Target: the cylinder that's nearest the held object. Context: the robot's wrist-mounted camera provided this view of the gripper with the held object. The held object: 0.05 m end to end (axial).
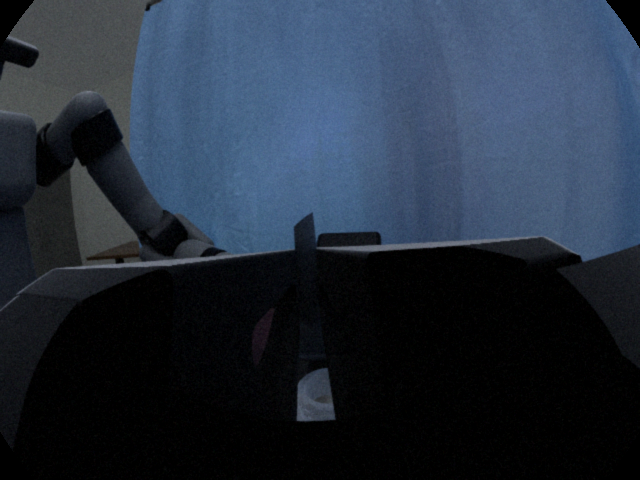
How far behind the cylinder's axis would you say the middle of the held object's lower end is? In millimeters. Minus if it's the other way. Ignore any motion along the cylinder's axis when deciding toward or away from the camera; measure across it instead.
8.4
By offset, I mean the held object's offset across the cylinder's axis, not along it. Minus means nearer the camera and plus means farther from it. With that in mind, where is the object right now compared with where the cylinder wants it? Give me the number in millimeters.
+8.4 mm
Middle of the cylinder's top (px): (328, 386)
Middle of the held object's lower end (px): (313, 343)
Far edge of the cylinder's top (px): (326, 366)
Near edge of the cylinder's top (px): (331, 409)
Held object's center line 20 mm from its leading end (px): (309, 296)
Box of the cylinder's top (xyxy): [296, 366, 361, 409]
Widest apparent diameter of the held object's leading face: 59 px
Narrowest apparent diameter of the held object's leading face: 31 px
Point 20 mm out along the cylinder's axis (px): (325, 345)
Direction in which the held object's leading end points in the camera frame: [0.06, 0.98, 0.18]
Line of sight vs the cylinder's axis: 46°
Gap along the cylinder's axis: 15.5 mm
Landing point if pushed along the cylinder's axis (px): (316, 373)
